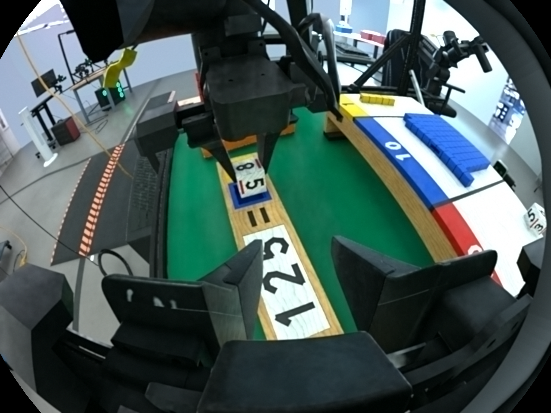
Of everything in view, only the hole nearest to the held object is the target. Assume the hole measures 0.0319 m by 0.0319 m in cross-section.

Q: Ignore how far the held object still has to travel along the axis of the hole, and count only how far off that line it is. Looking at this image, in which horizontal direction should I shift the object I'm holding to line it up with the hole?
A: To the left.
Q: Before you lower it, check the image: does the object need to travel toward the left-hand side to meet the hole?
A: Yes
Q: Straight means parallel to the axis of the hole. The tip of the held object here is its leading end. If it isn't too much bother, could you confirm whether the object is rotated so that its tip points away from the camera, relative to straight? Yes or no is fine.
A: No
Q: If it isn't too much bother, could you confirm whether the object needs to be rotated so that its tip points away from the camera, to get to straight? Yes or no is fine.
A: Yes
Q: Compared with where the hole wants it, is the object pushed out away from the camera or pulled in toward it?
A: Pushed out
